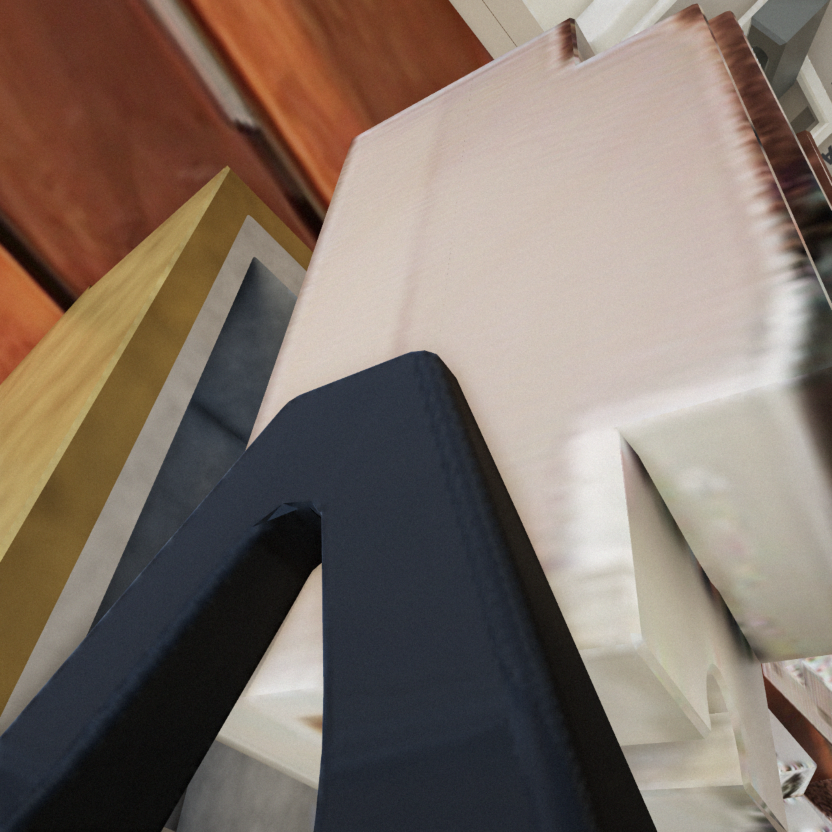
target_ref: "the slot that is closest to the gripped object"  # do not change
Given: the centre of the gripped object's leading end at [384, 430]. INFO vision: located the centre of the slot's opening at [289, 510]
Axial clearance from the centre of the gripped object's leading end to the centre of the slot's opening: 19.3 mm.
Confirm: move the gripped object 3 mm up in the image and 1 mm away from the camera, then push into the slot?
Not yet. That move goes the wrong way. Tilt the gripped object's tail end 9° up in the image, pivoting on its leading end. Twist it 3° clockwise, as seen from its tail end. Move the gripped object 3 mm down in the image and 1 mm away from the camera. Then slide it straight in.
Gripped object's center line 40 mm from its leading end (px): [738, 309]
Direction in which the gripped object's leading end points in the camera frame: [-0.83, 0.29, 0.47]
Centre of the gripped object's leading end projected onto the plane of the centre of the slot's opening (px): [272, 493]
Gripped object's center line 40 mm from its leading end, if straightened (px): [711, 248]
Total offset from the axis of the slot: 3 mm
